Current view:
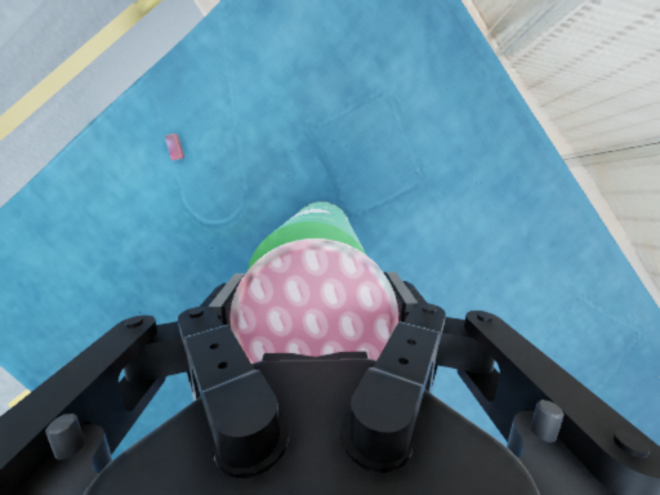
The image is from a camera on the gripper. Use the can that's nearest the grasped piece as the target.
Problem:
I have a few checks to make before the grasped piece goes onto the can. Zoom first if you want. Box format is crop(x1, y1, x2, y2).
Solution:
crop(150, 190, 410, 450)
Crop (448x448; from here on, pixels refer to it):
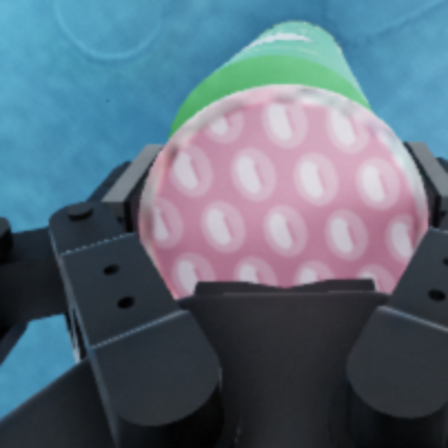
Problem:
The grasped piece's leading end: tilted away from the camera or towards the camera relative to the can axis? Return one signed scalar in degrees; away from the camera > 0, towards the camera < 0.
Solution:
+1
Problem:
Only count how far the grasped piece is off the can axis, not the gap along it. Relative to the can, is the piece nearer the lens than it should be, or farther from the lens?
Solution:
Farther
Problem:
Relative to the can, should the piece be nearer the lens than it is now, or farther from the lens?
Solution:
Nearer
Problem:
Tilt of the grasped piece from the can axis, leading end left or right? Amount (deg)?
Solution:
2° left
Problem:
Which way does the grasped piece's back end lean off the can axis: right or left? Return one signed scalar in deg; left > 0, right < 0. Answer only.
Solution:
-2
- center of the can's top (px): (276, 164)
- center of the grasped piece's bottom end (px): (285, 223)
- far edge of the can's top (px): (263, 266)
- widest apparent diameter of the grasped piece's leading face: 282 px
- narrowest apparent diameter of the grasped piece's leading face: 265 px
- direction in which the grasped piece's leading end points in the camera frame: [-0.04, -0.16, 0.99]
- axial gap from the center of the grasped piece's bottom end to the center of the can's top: 32.2 mm
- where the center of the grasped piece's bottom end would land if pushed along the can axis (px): (289, 181)
